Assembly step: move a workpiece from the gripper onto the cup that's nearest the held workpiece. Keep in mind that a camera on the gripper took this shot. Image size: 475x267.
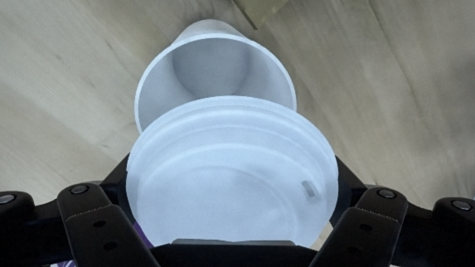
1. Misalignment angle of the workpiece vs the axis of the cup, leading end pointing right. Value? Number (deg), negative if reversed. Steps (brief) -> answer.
Leading end at (232, 194)
10 mm back along its center line: (231, 212)
If it were straight, that would be at (234, 212)
The difference has a component of 2.7 px left
At about 2.68 px/mm, that's 2.7 / 2.68 = 1.0 mm
Its back end leans asin(1.0 / 10) = 6° that way, so its leading end points right
Final answer: 6
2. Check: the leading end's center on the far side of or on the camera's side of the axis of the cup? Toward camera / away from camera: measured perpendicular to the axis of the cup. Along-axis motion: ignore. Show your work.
Leading end at (232, 194), cup at (217, 120)
Gap along the axis ≈ 37.6 mm
Pushed straight on, it lands at (225, 143)
Its miss has a component of 24.2 px away from the camera
Scale that way ≈ 1.76 px/mm
Offset = 24.2 / 1.76 = 13.8 mm
Final answer: far side
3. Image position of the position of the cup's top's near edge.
(206, 32)
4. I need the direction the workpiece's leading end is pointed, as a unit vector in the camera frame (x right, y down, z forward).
[0.01, -0.61, 0.79]
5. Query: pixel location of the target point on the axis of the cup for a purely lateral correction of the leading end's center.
(222, 168)
